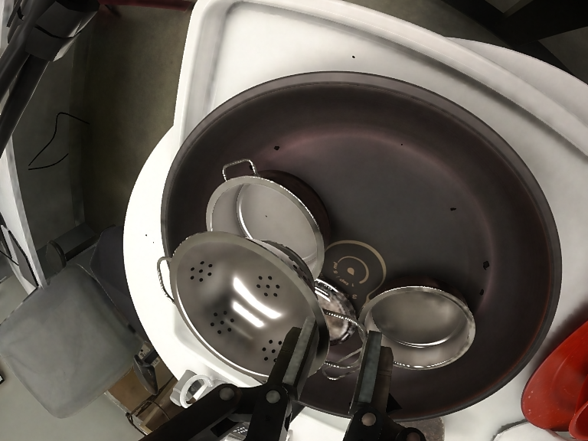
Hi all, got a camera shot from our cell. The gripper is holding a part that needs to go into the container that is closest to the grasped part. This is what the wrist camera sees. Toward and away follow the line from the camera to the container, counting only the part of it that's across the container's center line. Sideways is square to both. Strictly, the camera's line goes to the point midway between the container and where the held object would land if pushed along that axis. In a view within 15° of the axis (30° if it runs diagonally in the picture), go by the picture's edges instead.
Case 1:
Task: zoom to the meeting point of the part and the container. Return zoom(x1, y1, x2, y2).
zoom(130, 60, 460, 390)
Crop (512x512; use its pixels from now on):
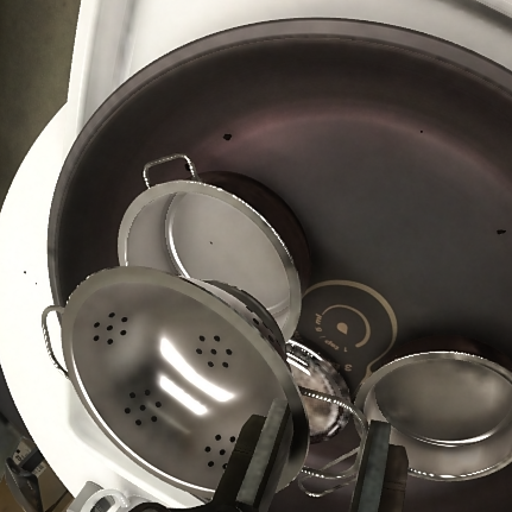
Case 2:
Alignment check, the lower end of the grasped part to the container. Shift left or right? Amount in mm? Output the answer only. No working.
25 mm left
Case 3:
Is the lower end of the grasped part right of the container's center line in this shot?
Yes
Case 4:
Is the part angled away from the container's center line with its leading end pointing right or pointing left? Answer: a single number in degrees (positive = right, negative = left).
3
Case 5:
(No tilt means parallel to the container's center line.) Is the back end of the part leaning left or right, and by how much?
Left, 3°
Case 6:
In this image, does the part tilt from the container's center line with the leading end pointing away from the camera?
Yes
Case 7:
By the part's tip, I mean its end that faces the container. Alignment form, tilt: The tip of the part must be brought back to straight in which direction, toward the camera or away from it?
The tip must be brought back 5° toward the camera.
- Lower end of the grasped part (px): (221, 342)
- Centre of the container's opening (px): (200, 281)
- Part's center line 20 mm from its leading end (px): (197, 369)
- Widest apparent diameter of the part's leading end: 138 px
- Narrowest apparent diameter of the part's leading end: 101 px
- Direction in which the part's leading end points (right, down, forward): [0.40, -0.35, 0.85]
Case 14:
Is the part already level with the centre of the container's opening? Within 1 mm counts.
No
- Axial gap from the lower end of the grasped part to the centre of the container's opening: 32 mm
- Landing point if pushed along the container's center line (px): (253, 301)
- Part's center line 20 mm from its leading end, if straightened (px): (197, 373)
